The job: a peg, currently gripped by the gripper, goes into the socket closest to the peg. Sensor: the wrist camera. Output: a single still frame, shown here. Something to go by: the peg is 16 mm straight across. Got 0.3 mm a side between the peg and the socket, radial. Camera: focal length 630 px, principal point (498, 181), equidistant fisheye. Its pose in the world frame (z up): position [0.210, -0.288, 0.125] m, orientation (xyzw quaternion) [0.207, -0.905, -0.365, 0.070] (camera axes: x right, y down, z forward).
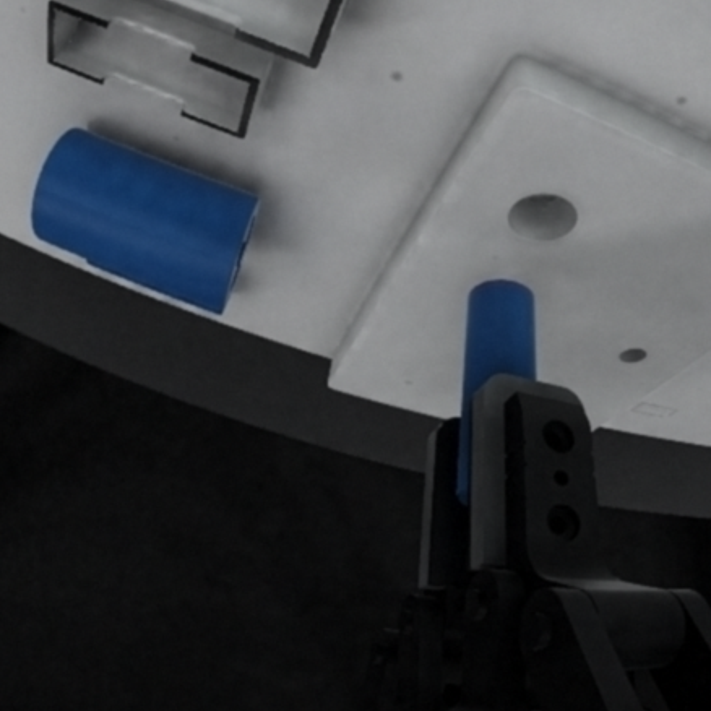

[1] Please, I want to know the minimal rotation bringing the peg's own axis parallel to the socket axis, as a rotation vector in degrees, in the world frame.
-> [-1, 0, 0]
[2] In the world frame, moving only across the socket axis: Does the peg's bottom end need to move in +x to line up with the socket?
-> no
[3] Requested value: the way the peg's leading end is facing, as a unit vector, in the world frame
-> [0.01, 0.01, -1.00]
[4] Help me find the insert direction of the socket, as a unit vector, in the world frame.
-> [0.00, 0.00, -1.00]
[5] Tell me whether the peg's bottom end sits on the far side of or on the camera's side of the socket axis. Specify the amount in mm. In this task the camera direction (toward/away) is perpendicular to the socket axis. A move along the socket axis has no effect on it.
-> far side, 9.7 mm
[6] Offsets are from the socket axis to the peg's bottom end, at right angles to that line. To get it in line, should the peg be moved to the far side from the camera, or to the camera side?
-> To the camera side, 9.7 mm.
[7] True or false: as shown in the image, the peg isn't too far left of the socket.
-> False
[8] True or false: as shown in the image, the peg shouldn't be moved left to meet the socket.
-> True
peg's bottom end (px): (501, 298)
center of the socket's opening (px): (542, 218)
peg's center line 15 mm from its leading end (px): (500, 352)
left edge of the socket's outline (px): (507, 219)
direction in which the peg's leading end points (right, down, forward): [0.02, -0.68, 0.73]
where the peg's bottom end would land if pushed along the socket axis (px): (502, 245)
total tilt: 0.6°
